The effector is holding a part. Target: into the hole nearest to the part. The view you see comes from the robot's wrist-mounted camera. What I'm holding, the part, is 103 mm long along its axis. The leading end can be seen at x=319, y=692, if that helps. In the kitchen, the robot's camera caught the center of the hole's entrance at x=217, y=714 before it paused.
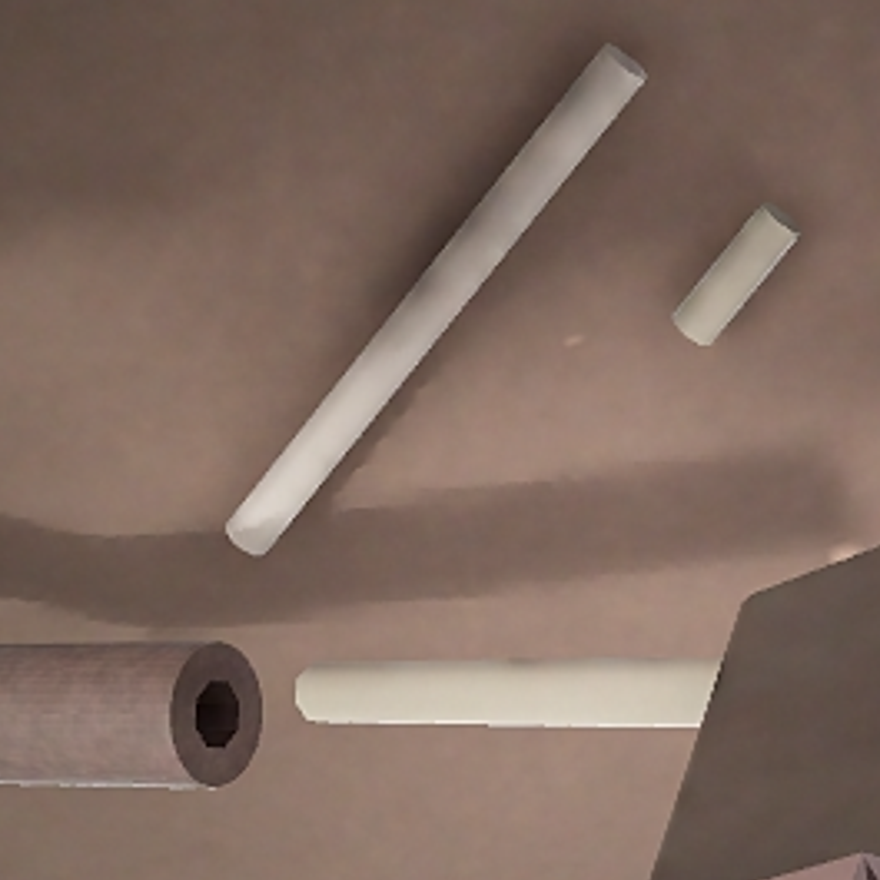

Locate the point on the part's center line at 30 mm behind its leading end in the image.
x=591, y=692
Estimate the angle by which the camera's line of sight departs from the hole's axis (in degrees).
51°
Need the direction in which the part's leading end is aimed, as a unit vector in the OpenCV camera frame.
[-0.69, 0.07, 0.72]
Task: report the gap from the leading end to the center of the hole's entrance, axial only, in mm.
9.5 mm
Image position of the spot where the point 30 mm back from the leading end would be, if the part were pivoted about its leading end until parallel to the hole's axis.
x=678, y=691
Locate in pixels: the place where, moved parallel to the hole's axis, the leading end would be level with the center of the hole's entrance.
x=218, y=692
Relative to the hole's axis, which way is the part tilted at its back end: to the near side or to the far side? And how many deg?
near side, 18°
